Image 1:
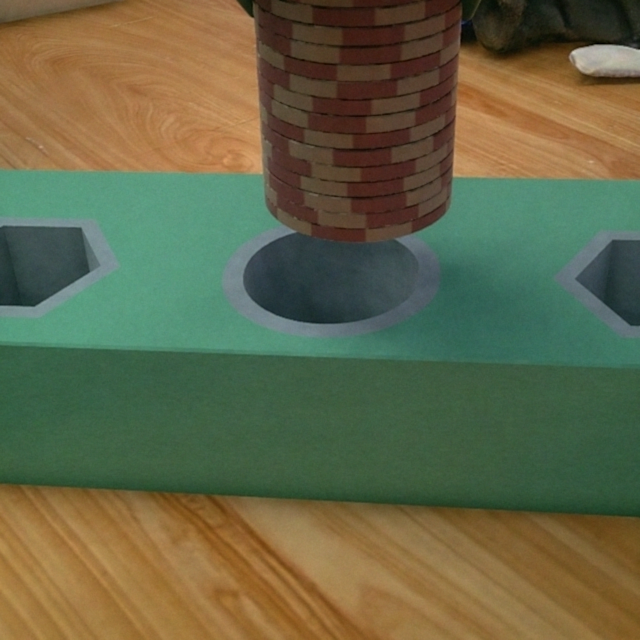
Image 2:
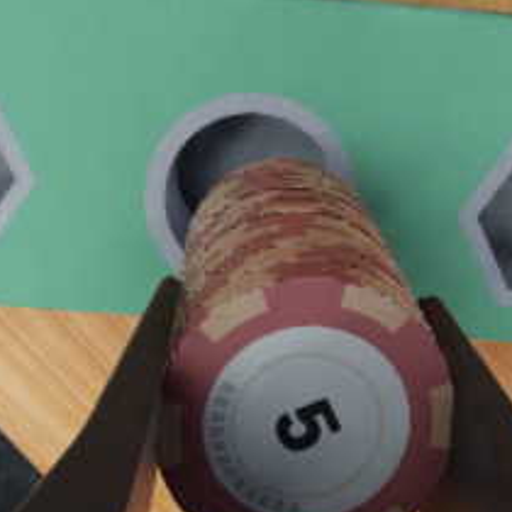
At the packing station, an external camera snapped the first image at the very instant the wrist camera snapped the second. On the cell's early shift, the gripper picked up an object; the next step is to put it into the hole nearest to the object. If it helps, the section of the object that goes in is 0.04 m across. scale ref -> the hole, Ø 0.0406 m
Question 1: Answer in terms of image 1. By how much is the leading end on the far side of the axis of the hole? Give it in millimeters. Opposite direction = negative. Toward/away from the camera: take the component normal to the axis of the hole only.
-5.0

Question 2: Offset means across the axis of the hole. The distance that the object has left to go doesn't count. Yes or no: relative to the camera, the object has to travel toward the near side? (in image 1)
No

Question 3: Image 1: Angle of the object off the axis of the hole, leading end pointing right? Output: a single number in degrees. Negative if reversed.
-1

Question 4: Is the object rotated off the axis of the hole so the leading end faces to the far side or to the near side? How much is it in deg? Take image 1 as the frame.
0°

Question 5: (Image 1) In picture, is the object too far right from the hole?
Yes
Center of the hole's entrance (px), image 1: [331, 272]
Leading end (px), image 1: [358, 195]
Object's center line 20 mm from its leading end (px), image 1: [357, 106]
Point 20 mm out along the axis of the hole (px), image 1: [328, 194]
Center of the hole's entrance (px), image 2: [250, 198]
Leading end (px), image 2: [281, 251]
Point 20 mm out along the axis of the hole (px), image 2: [250, 225]
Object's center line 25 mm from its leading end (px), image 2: [288, 298]
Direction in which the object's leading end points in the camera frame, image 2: [-0.07, -0.12, 0.99]
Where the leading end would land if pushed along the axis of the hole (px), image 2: [278, 218]
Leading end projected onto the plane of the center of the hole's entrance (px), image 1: [360, 283]

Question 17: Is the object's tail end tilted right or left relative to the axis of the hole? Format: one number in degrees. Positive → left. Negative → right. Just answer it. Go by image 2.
-1

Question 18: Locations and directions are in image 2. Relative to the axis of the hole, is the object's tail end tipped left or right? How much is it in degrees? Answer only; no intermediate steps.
1° right

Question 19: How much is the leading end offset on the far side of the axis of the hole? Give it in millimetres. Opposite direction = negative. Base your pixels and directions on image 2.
5.2

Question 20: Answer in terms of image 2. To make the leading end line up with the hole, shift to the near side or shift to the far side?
Near side
